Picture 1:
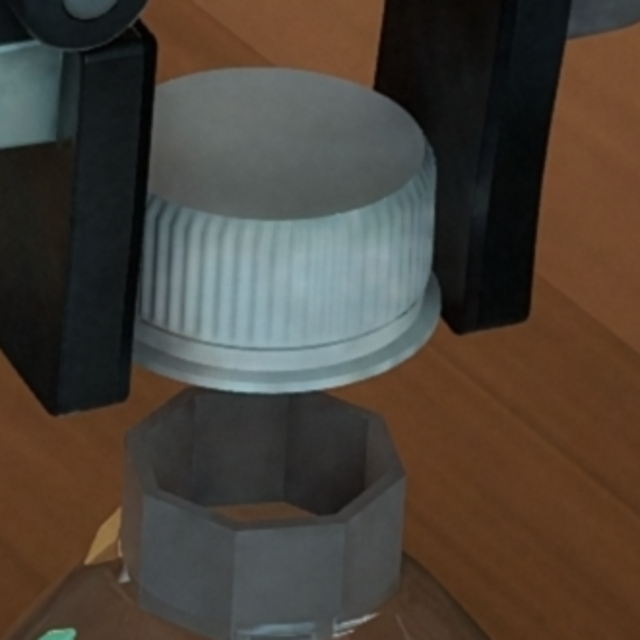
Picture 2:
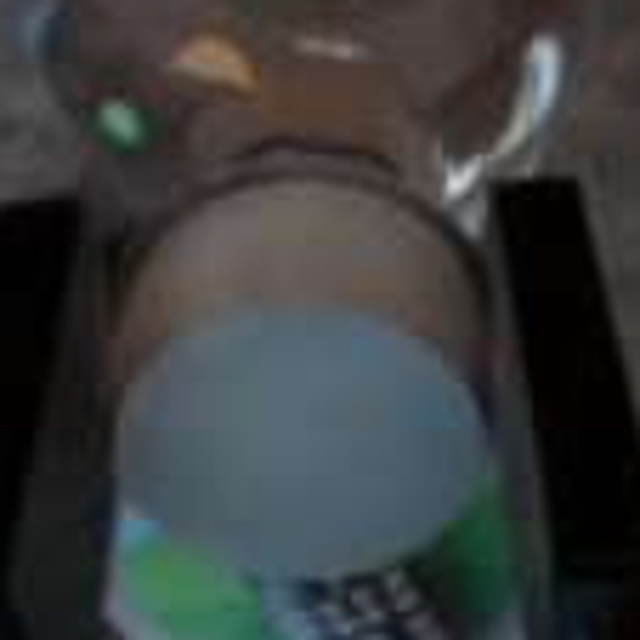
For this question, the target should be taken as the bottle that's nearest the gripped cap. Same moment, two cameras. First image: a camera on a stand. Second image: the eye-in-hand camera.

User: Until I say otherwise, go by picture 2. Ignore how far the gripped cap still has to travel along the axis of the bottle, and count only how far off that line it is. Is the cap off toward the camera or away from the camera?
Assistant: toward the camera
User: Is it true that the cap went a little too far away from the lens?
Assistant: No
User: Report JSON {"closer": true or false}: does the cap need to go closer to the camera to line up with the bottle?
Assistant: {"closer": false}
